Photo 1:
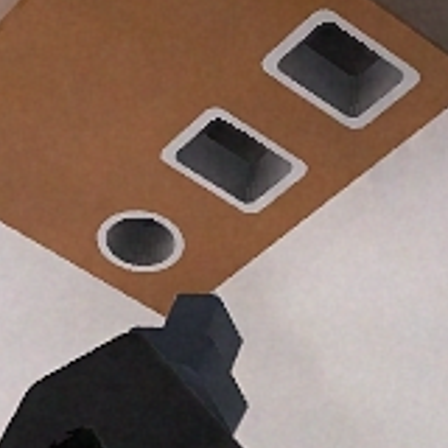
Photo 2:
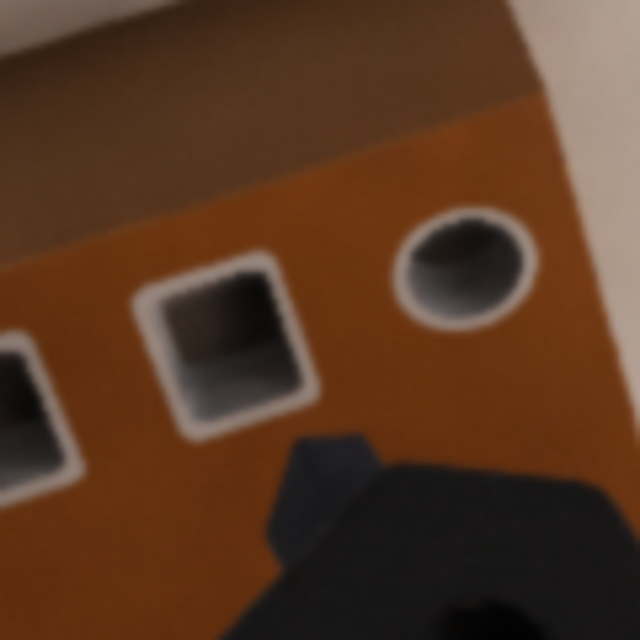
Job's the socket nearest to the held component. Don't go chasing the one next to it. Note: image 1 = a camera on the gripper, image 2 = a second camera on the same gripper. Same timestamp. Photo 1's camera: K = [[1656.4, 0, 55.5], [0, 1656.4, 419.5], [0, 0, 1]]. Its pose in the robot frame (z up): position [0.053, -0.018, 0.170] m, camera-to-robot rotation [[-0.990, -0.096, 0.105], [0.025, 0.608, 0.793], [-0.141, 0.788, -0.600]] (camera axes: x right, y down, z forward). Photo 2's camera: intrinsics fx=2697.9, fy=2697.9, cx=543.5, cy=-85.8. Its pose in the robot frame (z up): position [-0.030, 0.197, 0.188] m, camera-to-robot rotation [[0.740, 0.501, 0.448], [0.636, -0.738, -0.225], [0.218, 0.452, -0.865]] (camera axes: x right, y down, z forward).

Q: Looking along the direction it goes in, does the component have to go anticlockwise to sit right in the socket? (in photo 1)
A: Yes

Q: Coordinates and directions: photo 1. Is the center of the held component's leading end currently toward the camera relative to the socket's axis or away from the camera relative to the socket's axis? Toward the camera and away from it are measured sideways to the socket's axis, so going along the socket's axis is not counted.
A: away

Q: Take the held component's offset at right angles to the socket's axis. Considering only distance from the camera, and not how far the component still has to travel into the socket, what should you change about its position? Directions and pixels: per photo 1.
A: Move it closer to the camera

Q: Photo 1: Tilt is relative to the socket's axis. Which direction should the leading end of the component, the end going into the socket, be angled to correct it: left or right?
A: left

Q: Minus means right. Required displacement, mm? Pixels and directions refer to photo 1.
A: -0.7 mm
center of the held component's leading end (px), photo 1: (209, 318)
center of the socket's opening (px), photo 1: (233, 162)
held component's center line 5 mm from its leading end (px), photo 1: (195, 354)
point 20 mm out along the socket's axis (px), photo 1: (219, 291)
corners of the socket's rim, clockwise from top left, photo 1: (170, 157), (217, 115), (297, 167), (248, 206)
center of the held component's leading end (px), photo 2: (315, 487)
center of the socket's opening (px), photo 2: (227, 347)
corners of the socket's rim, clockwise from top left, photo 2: (145, 303), (262, 265), (306, 390), (193, 427)
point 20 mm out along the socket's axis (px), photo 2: (263, 527)
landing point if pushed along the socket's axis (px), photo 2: (274, 309)
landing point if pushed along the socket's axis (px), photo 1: (224, 189)

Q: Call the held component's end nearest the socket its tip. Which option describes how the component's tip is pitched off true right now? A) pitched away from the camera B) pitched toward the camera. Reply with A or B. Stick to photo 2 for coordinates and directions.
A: B

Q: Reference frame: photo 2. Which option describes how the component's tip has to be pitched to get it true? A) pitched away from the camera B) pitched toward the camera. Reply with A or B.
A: A
